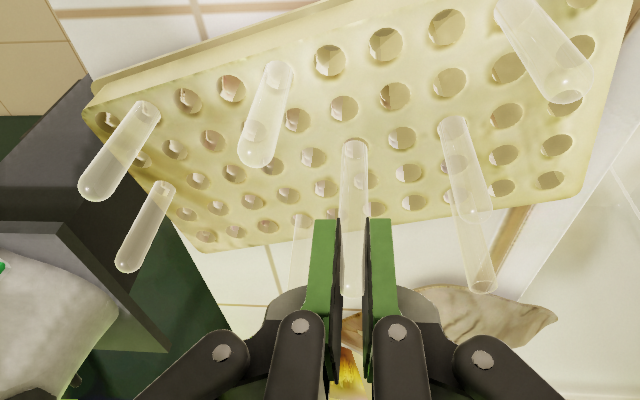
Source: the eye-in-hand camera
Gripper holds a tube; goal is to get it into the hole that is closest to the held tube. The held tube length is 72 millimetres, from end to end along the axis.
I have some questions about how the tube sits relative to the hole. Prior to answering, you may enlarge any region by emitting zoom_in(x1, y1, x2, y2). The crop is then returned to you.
zoom_in(300, 90, 420, 210)
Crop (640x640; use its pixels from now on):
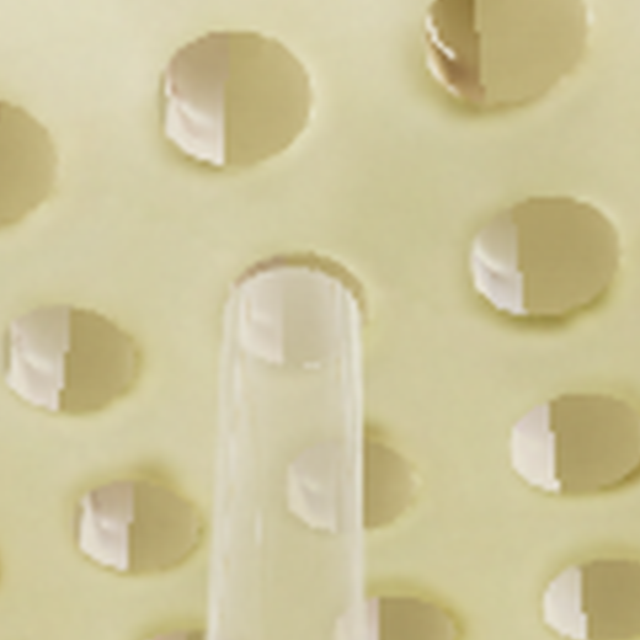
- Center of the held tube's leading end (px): [291, 317]
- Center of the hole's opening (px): [296, 310]
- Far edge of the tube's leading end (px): [290, 369]
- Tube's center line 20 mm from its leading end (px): [288, 485]
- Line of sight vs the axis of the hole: 39 deg
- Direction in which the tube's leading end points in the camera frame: [0.07, -0.74, 0.67]
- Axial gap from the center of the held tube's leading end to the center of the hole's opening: 3 mm
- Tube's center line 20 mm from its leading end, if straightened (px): [289, 484]
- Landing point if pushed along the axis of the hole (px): [291, 292]
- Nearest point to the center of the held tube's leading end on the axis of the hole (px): [295, 335]

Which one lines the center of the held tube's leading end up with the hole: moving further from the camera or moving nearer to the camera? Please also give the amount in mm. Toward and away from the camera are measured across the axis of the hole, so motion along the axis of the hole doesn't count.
2 mm further

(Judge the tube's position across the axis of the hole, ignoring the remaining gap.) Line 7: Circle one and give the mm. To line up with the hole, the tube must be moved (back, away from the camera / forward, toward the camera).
Back, away from the camera, 2 mm

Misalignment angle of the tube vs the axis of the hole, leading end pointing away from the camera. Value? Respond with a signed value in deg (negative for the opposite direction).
0
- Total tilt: 0 deg
